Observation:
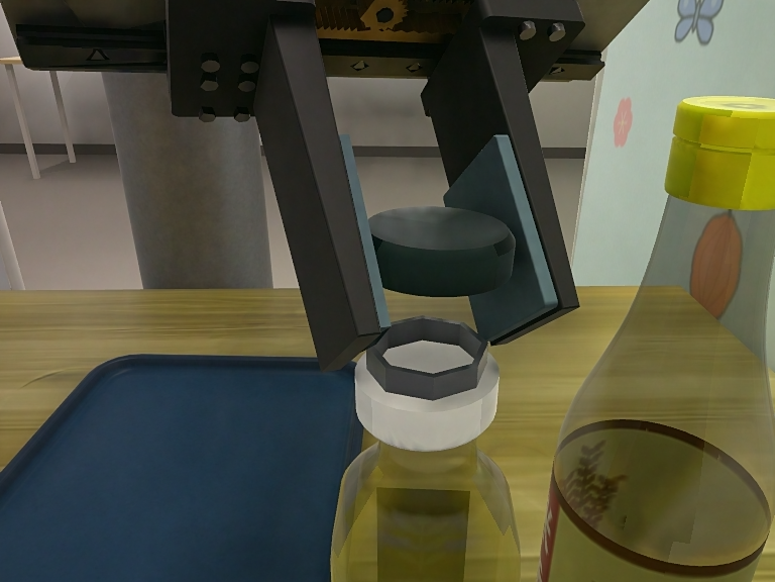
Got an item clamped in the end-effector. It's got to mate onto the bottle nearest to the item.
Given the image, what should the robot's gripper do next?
Swing the item's upper end 3° left, pivoting on its leading end. Move the item 1.8 mm to the far side. Then push it straight on.

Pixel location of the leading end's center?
(433, 267)

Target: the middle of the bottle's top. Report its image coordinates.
(427, 343)

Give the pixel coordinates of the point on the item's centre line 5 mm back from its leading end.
(435, 244)

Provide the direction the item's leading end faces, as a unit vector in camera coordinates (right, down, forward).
[-0.06, 0.91, 0.41]

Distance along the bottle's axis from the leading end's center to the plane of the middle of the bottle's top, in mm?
19.0 mm

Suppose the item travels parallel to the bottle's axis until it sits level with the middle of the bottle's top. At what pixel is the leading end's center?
(430, 347)

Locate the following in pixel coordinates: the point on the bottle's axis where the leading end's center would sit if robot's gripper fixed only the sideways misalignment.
(429, 264)
